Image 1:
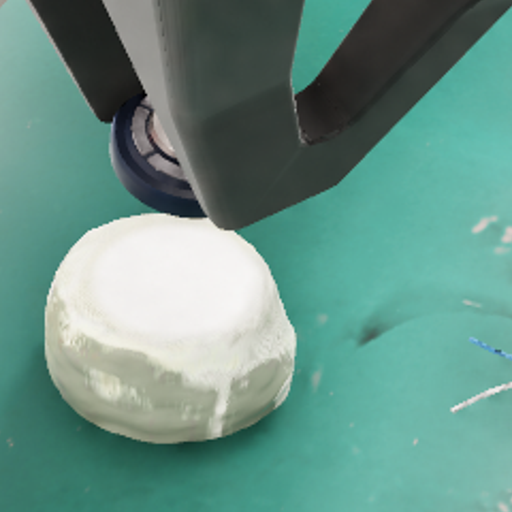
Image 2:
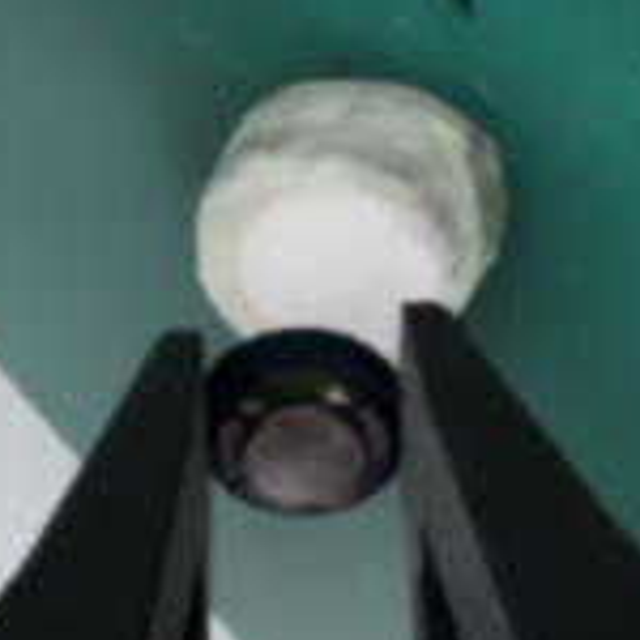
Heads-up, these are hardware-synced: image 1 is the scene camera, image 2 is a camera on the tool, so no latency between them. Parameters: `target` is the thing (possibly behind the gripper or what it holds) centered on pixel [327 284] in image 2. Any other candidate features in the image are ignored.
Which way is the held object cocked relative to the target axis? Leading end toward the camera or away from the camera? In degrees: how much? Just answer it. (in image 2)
away, 3°
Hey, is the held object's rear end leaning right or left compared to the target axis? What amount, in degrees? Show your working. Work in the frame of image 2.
Leading end at (302, 409)
10 mm back along its center line: (307, 514)
If it were straight, that would be at (272, 512)
The difference has a component of 33.5 px right
At about 14.67 px/mm, that's 33.5 / 14.67 = 2.3 mm
Its rear end leans asin(2.3 / 10) = 13° that way, so its leading end points left
So: right, 13°
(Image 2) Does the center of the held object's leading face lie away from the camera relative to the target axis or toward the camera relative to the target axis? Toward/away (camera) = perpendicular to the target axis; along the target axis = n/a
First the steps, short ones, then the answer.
Image 2: leading end at (302, 409), target at (327, 284)
Image 1: leading end at (190, 155), target at (166, 275)
Let g be the gap along the axis, d the offset away from image 2's camera, and s the offset to the right in image 2
s ≈ 0.8 mm
In image 2 it looks 9.3 mm out along the axis: 0.65 g + 0.76 d = 9.3
In image 1 it looks 12.0 mm out along the axis: 0.72 g - 0.23 d - 0.66 s = 12.0
Solving: g = 16.7 mm, d = -2.1 mm
So: toward
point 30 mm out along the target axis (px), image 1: (169, 47)
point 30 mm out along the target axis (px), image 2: (245, 566)
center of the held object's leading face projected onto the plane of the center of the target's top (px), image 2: (341, 269)
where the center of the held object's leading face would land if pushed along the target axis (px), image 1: (187, 275)
